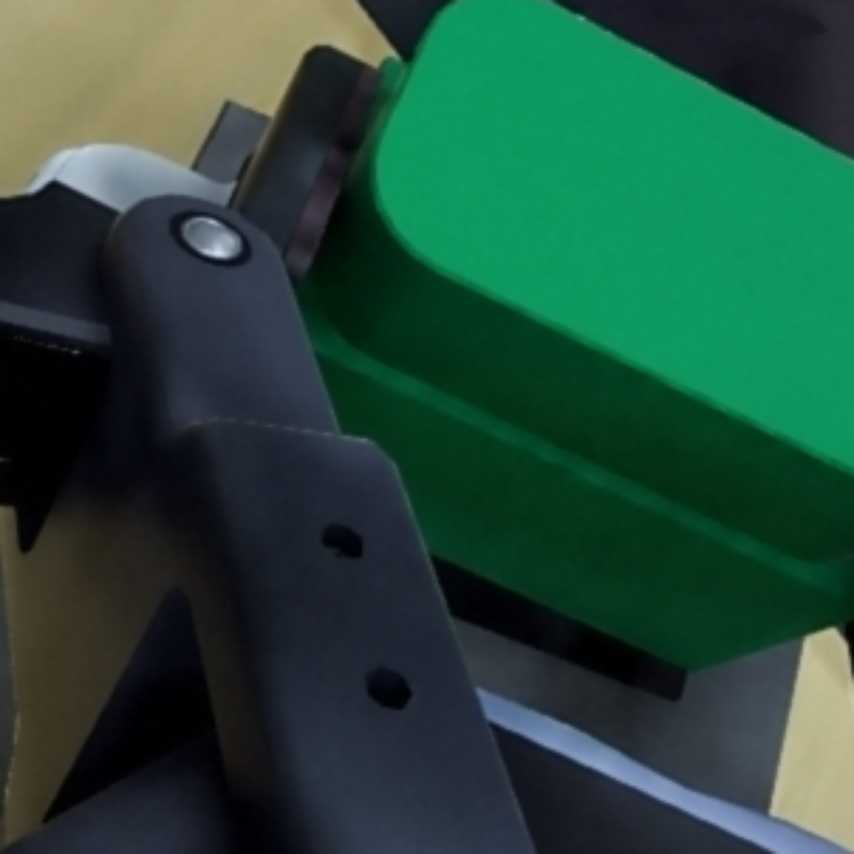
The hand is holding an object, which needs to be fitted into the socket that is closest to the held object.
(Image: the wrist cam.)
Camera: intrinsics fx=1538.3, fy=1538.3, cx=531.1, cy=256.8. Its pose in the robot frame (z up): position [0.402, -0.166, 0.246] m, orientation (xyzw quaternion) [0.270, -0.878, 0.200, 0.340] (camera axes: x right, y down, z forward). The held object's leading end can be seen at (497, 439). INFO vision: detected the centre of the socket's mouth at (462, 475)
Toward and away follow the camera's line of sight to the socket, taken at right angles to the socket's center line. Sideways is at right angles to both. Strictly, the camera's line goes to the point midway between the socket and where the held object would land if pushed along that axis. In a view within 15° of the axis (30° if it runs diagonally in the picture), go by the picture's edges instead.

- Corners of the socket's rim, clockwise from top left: (260, 262), (740, 455), (679, 704), (148, 499)
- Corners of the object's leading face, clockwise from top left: (301, 209), (765, 436), (699, 676), (188, 443)
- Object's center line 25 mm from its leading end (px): (578, 371)
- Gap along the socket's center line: 9.4 mm
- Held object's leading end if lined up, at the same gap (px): (480, 446)
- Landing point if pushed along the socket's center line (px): (479, 468)

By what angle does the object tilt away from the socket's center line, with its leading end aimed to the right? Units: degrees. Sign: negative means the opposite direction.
-7

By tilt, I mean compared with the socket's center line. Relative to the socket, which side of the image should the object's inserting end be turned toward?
Right

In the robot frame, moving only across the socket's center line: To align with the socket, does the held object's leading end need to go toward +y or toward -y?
+y

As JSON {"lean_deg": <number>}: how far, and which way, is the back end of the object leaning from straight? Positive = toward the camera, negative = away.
{"lean_deg": 2}

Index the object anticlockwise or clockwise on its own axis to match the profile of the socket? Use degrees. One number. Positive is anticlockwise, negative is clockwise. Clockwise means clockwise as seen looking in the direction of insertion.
1

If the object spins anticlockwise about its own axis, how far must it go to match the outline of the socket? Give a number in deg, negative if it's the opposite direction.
1

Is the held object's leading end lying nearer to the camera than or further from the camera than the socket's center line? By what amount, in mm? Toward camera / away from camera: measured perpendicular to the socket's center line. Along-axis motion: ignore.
1.9 mm further

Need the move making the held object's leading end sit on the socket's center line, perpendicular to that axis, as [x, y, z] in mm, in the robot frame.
[1.3, 1.7, -0.8]

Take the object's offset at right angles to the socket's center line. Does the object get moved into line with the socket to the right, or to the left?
left

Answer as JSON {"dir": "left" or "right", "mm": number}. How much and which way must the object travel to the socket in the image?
{"dir": "left", "mm": 1.3}

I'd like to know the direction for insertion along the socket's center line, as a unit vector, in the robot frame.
[-0.54, 0.00, -0.84]

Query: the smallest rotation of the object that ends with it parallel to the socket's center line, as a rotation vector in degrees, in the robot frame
[2, 7, -2]
